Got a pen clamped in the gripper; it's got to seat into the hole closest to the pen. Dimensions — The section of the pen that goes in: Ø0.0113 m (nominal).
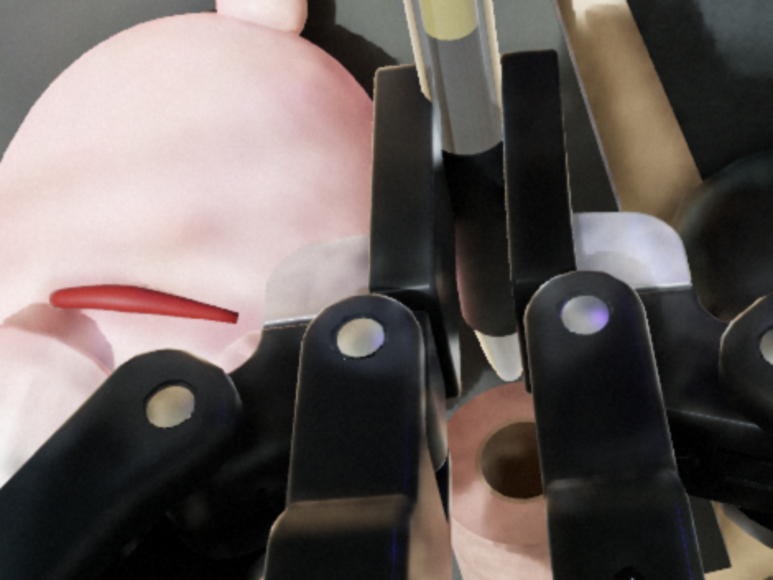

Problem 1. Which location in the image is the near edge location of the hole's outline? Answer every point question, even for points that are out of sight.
(531, 498)
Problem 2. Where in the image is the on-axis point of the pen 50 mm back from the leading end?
(477, 155)
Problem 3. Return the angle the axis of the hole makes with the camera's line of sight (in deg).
30 deg
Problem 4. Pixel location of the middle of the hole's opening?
(523, 459)
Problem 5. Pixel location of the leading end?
(509, 371)
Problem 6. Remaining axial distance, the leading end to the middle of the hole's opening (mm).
31 mm
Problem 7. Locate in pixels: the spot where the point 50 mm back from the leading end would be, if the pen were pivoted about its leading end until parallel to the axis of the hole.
(468, 157)
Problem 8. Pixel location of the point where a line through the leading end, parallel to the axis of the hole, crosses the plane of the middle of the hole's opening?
(528, 466)
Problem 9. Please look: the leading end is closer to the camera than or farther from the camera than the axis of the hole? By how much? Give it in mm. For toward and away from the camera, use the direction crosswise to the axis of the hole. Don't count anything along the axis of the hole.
Closer, 2 mm
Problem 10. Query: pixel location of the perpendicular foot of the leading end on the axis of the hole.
(505, 364)
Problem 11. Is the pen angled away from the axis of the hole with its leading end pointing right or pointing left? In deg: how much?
Left, 1 deg
